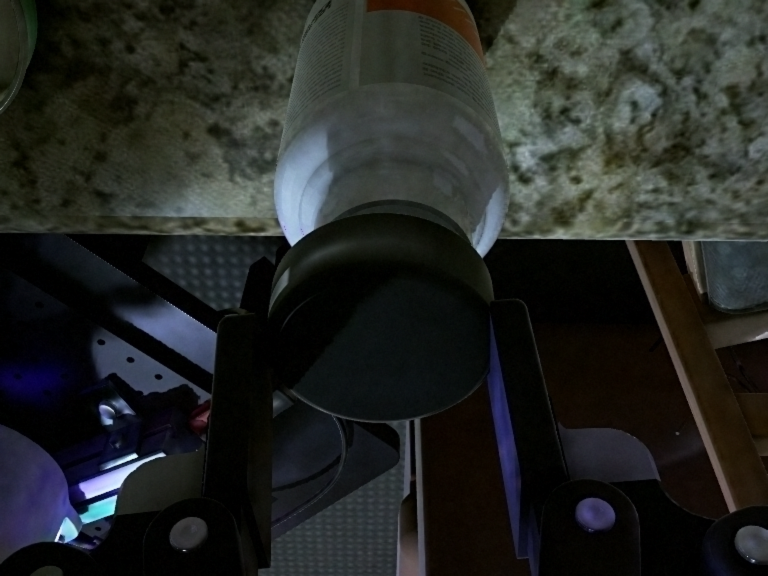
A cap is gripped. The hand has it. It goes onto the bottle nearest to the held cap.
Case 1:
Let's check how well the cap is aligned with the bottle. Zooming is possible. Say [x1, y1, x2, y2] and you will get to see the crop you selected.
[240, 90, 630, 480]
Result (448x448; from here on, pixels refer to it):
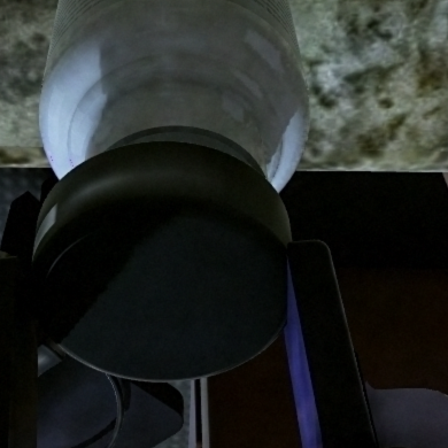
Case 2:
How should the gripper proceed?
Swing the cap's rear end 4.1° toward the camera, pivoting on its leading end. Move the cap 1.9 mm right. Then push it straight on.
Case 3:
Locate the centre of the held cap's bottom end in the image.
(163,238)
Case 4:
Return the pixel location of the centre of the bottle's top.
(175,205)
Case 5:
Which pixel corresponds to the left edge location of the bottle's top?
(79,205)
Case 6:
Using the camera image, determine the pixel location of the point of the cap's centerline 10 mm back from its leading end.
(163,284)
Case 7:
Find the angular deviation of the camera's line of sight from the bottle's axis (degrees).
37.9°
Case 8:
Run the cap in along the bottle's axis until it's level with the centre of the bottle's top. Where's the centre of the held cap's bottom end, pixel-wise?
(163,205)
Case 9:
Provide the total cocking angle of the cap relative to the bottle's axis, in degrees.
4.1°
